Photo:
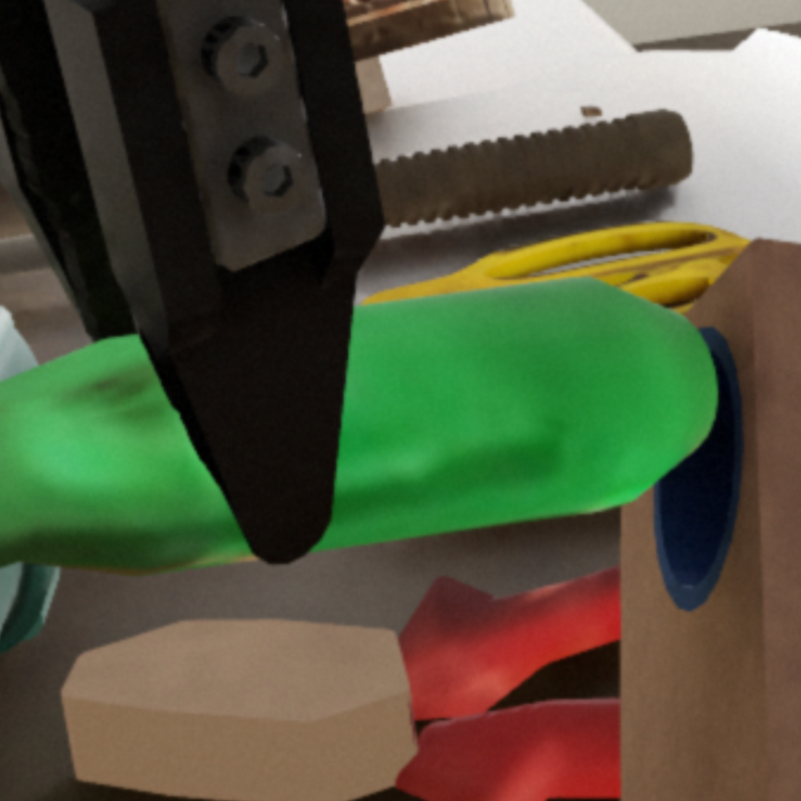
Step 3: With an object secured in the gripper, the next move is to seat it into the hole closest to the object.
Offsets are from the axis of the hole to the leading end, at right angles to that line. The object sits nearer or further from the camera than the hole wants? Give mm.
Nearer, 2.1 mm.
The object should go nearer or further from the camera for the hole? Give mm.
Further, 2.1 mm.
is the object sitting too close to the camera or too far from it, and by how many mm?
too close to the camera, 2.1 mm
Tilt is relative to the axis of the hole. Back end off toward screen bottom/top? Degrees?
Toward screen bottom, 13°
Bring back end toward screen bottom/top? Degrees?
Toward screen top, 13°
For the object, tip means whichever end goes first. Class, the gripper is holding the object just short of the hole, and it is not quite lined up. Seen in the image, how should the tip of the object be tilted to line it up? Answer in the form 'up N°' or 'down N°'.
down 13°
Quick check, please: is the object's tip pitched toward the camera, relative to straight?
No
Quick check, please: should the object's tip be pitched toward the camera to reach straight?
Yes
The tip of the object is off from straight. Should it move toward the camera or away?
toward
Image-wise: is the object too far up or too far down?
Too far up
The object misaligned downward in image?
No
